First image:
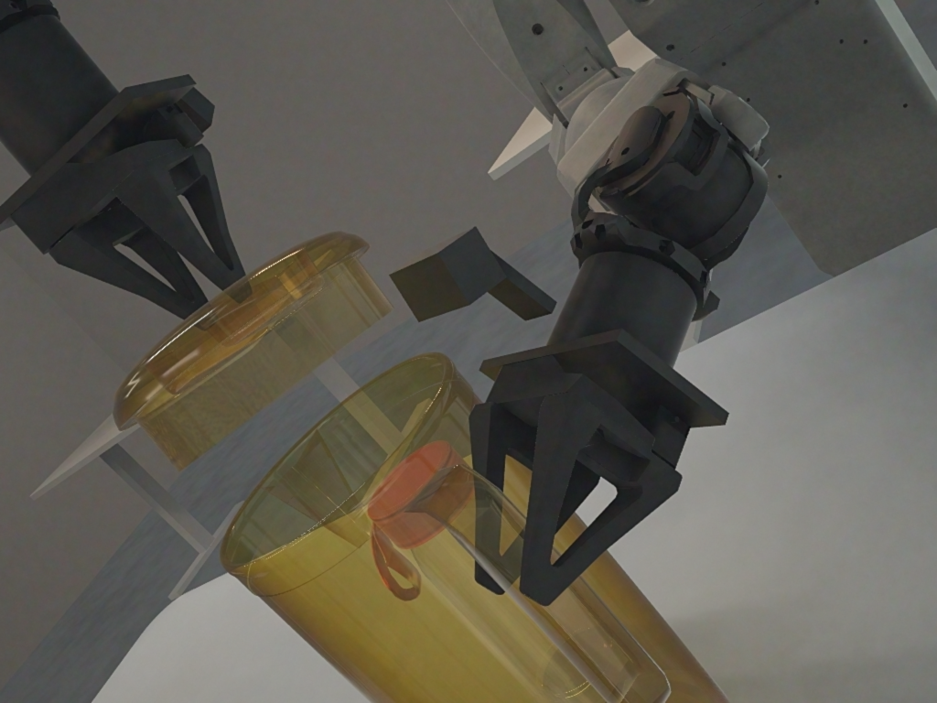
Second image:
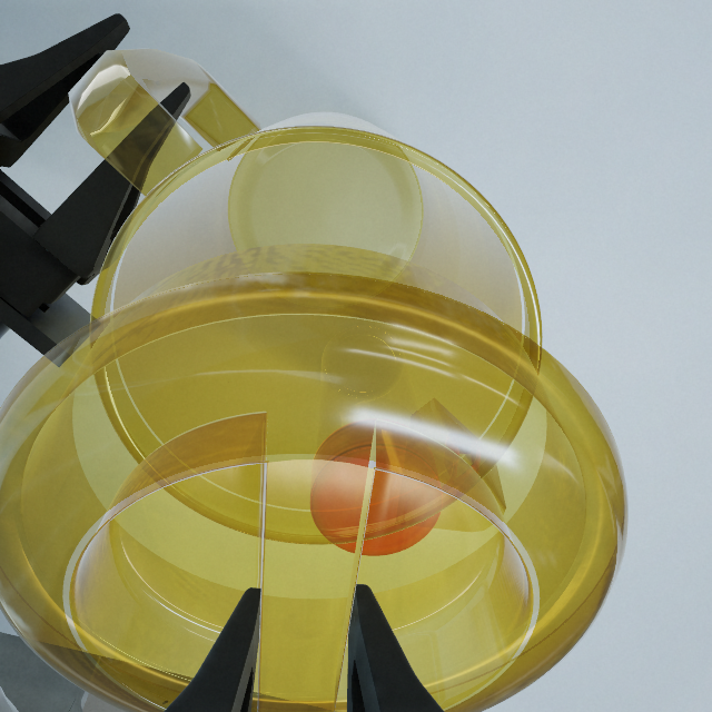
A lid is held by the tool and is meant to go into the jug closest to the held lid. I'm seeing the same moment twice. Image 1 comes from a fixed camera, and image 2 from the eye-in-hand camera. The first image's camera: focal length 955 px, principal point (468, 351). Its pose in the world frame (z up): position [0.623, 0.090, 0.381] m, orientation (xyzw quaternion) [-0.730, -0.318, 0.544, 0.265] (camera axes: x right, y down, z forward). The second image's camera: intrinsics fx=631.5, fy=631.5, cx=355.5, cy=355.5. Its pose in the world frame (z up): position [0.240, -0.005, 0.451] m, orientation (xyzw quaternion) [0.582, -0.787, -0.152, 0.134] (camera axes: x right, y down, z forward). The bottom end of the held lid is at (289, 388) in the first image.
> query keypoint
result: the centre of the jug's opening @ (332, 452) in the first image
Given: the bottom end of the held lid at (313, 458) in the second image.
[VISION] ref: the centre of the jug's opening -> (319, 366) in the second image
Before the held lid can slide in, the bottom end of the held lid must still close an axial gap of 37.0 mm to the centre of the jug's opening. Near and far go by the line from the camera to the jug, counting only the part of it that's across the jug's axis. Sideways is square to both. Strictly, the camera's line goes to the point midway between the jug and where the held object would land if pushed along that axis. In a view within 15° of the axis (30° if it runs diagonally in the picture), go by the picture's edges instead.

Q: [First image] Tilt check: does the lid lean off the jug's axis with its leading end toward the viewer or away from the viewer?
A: toward

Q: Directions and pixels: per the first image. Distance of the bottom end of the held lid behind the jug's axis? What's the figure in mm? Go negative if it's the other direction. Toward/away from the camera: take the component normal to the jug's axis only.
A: 10.5

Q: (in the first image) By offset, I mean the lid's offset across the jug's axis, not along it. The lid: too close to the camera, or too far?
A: Too far

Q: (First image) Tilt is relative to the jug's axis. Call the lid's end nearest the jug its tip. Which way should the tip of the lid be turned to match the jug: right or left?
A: Right

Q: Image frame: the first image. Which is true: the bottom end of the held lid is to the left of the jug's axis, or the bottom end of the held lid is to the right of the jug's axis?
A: right

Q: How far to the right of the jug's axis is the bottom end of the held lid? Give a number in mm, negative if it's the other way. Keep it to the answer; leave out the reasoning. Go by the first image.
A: 6.1
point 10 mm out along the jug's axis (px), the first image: (319, 438)
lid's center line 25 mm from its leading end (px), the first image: (258, 348)
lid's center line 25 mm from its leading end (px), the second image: (309, 526)
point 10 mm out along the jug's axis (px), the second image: (318, 379)
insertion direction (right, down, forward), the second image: [-0.03, -0.40, 0.92]
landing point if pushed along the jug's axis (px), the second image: (316, 398)
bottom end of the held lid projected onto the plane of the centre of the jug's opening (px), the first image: (338, 440)
